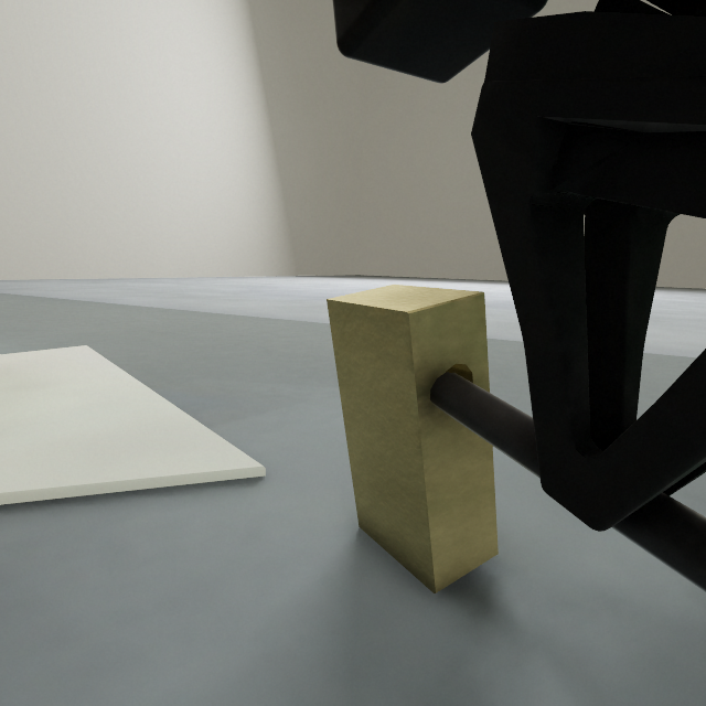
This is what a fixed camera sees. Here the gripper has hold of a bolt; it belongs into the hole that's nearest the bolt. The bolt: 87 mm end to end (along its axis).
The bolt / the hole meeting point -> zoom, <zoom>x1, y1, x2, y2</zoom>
<zoom>340, 280, 560, 500</zoom>
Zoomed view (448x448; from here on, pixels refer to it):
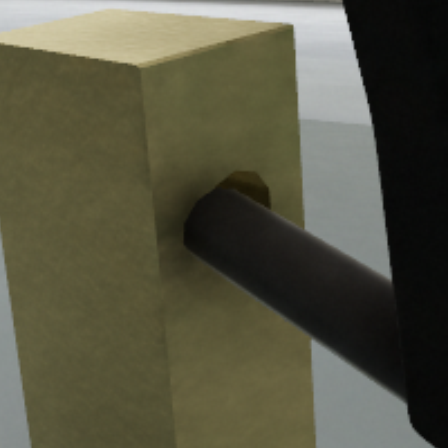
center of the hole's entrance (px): (238, 213)
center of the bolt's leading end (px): (213, 222)
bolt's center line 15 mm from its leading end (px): (290, 271)
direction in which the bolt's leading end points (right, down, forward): [-0.52, -0.36, 0.78]
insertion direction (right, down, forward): [-0.52, -0.17, 0.84]
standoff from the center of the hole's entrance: 1.4 mm
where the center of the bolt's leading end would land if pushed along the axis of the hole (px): (206, 220)
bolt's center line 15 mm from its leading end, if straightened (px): (292, 250)

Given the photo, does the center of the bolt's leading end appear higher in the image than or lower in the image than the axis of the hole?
lower

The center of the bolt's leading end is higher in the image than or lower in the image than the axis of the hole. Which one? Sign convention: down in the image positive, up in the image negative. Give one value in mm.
+2.4

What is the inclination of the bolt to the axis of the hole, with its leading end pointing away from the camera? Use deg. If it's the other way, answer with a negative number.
-5

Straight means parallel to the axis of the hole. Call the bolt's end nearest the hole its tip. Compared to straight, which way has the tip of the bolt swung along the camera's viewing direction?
Toward the camera

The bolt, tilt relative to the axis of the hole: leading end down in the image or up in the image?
up

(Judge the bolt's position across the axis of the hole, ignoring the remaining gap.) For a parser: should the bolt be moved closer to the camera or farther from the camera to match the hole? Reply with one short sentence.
It should be moved farther from the camera.

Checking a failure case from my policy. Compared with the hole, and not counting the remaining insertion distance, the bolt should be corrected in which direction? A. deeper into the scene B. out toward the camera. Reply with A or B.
A
